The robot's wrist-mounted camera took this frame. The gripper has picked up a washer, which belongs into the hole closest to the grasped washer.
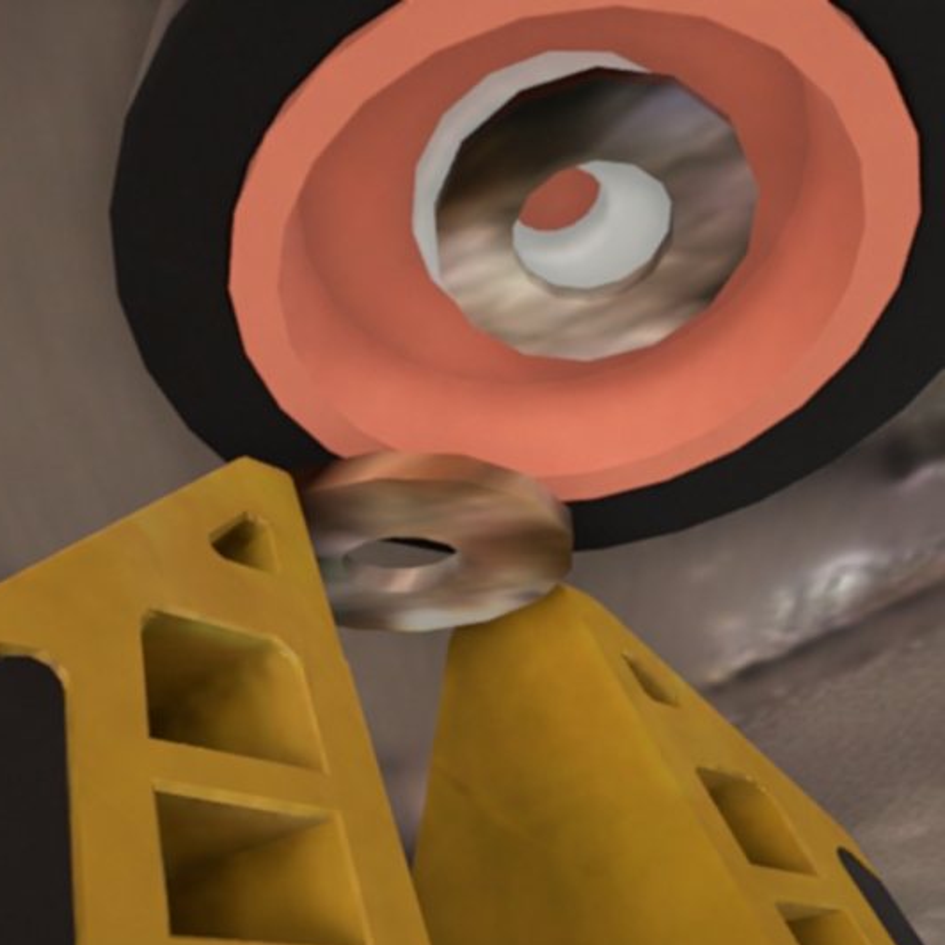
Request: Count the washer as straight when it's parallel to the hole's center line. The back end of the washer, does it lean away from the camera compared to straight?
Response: Yes
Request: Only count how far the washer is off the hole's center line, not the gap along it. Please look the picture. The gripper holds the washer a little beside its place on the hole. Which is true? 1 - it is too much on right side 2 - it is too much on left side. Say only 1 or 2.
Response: 2
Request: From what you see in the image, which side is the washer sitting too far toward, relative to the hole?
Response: The left
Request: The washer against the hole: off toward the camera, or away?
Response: away
